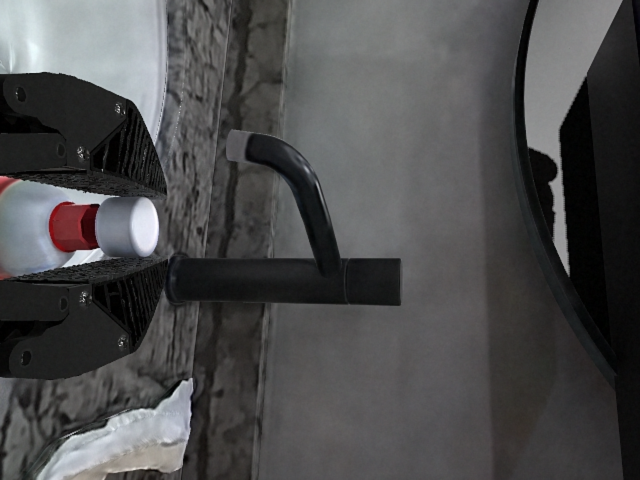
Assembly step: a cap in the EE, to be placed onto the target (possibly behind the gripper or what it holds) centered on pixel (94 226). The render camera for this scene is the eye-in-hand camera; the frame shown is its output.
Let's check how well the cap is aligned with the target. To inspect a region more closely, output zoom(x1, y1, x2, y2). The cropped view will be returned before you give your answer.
zoom(70, 180, 200, 310)
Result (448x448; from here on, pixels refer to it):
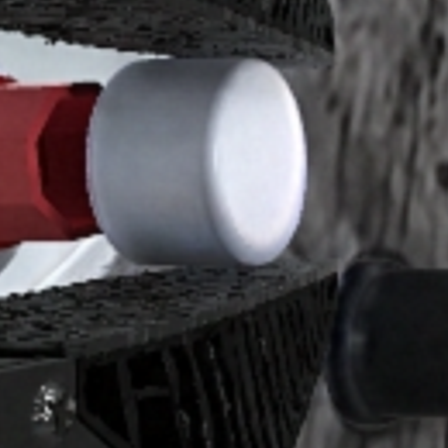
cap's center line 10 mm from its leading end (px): (225, 162)
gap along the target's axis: 4 mm
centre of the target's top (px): (84, 160)
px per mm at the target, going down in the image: 9.2
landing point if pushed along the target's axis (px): (108, 163)

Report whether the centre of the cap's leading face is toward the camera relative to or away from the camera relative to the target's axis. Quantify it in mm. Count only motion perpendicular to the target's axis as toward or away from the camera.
away, 4 mm

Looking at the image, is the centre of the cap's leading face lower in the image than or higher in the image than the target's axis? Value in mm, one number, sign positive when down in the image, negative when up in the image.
0
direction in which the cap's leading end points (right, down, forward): [-1.00, 0.00, 0.09]
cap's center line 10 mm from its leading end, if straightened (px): (217, 161)

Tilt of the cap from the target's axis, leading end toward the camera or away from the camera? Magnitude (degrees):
toward, 8.9°

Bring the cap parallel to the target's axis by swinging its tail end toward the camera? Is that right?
yes

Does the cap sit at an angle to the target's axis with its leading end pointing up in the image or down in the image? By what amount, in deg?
up, 0.9°
